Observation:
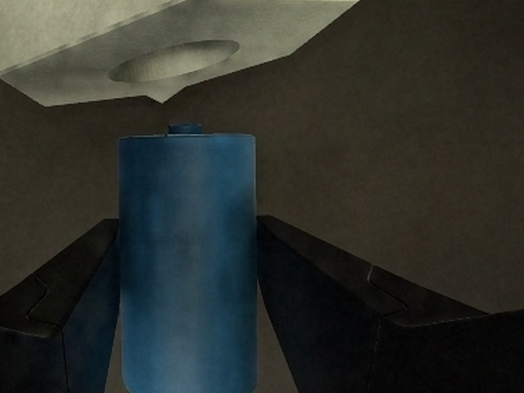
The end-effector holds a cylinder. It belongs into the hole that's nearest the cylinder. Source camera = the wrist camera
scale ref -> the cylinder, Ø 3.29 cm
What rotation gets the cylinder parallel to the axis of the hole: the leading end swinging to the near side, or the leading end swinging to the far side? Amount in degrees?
Far side, 2°
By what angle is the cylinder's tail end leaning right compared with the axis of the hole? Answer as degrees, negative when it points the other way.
-11
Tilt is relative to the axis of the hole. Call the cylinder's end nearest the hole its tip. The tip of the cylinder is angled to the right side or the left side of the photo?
It is angled to the right side.
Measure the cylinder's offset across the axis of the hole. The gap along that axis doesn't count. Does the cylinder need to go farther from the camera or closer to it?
Farther from the camera, by 5.9 mm.
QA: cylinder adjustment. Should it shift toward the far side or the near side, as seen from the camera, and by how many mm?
Far side, 5.9 mm
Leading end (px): x=185, y=124
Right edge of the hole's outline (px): x=240, y=47
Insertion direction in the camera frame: [-0.21, -0.98, 0.02]
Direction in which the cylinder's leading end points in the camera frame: [-0.02, -1.00, -0.02]
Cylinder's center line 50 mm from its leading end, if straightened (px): x=229, y=328
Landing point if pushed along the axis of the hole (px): x=170, y=58
